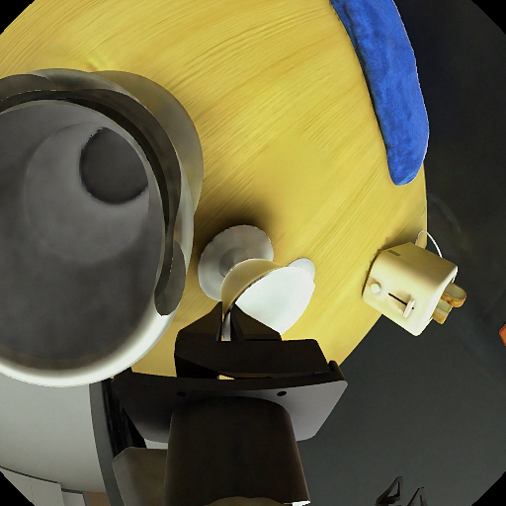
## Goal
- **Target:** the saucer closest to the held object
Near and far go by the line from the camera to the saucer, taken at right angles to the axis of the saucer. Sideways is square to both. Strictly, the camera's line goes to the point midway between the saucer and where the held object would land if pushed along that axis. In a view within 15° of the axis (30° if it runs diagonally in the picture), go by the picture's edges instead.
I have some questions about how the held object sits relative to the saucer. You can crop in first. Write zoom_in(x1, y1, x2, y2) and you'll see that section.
zoom_in(150, 190, 320, 360)
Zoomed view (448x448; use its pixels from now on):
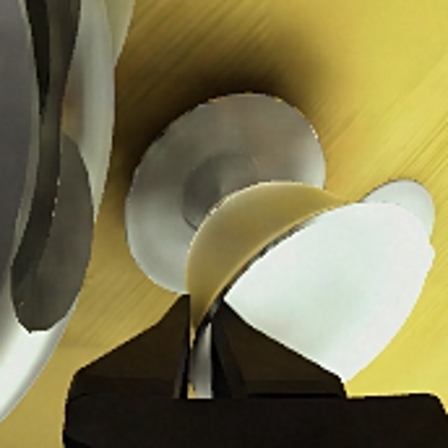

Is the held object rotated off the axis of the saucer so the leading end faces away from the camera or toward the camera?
toward

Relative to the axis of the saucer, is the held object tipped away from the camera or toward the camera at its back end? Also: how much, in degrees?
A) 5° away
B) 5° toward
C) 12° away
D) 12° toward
A

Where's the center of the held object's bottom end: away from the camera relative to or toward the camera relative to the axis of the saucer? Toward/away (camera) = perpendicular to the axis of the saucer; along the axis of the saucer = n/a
toward

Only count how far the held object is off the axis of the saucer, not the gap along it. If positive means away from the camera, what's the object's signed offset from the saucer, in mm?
-9.9 mm

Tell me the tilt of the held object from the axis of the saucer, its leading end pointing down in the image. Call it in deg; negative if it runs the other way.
-4

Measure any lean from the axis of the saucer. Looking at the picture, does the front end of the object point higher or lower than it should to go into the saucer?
higher
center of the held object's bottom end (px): (241, 229)
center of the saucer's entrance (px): (233, 202)
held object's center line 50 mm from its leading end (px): (316, 318)
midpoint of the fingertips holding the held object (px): (200, 311)
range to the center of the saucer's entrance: 24.7 cm
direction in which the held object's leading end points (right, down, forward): [-0.50, -0.48, 0.72]
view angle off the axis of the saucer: 39°
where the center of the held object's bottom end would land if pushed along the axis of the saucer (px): (210, 198)
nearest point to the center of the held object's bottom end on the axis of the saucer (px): (265, 233)
